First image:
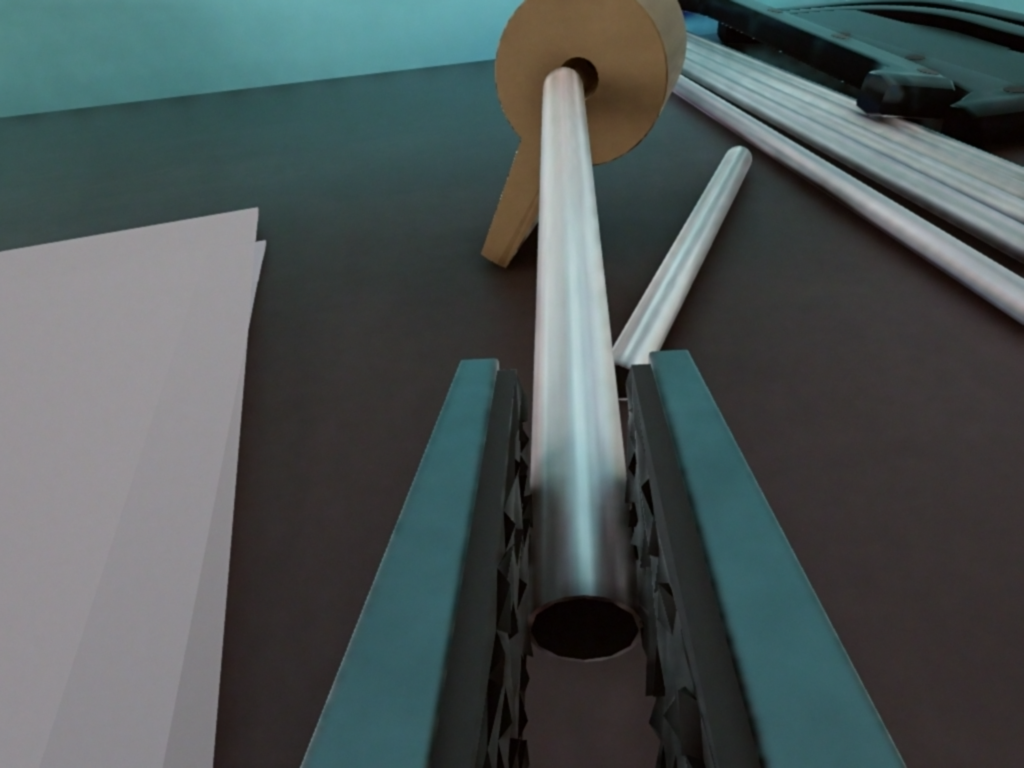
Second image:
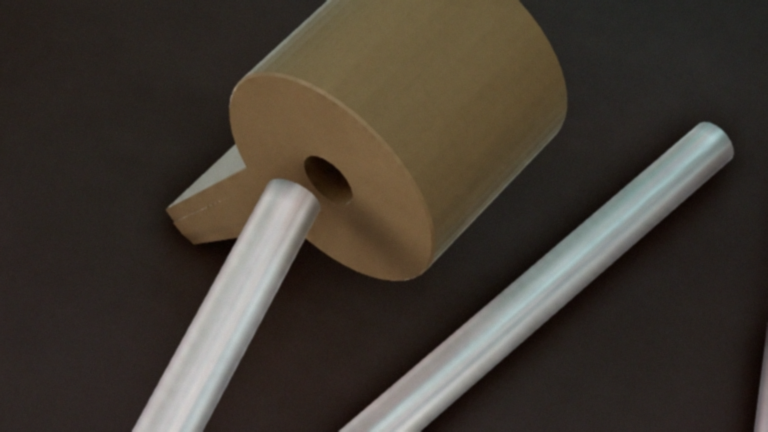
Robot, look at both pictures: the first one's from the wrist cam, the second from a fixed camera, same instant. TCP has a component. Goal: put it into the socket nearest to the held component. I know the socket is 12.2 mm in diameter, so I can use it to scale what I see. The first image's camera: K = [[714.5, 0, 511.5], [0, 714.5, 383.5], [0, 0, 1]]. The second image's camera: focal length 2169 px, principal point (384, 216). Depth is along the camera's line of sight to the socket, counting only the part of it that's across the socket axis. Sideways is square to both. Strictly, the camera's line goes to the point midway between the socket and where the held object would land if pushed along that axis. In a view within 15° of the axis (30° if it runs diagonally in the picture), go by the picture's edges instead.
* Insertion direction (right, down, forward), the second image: [0.62, -0.63, 0.47]
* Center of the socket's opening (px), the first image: (577, 79)
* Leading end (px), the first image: (563, 88)
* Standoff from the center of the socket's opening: 7.2 mm
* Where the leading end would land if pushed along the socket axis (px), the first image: (569, 81)

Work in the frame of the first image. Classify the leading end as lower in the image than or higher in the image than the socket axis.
Lower
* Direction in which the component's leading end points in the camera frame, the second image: [0.41, -0.79, 0.46]
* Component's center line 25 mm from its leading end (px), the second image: (238, 300)
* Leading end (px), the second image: (294, 196)
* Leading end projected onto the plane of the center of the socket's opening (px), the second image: (317, 174)
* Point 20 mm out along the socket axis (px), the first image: (560, 97)
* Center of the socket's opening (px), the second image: (328, 180)
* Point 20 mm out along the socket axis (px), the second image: (262, 245)

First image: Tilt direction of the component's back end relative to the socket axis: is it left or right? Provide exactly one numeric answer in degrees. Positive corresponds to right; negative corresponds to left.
15

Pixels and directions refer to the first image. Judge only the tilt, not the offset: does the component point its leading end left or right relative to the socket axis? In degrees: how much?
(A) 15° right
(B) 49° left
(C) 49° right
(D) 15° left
D

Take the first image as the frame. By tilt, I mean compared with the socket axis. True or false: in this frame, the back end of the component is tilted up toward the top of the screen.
False

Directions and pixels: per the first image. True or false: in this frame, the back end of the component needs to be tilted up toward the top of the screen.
True
